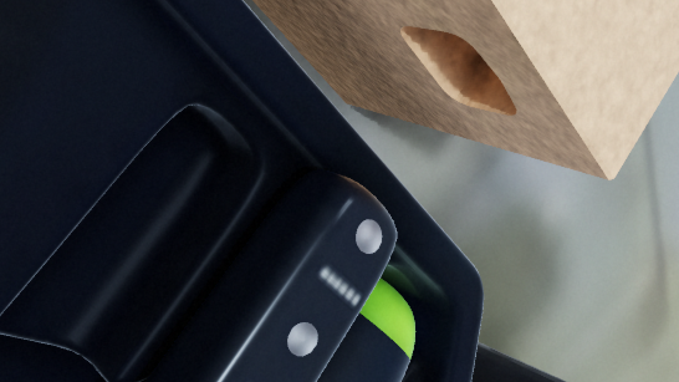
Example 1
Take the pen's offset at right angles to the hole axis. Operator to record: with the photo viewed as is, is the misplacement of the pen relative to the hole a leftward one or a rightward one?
Leftward
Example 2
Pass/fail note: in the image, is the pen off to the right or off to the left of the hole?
Off to the left
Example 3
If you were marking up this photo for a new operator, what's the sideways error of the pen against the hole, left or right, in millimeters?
Left, 1.9 mm
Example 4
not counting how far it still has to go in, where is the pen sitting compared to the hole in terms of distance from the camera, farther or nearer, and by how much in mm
farther, 2.5 mm
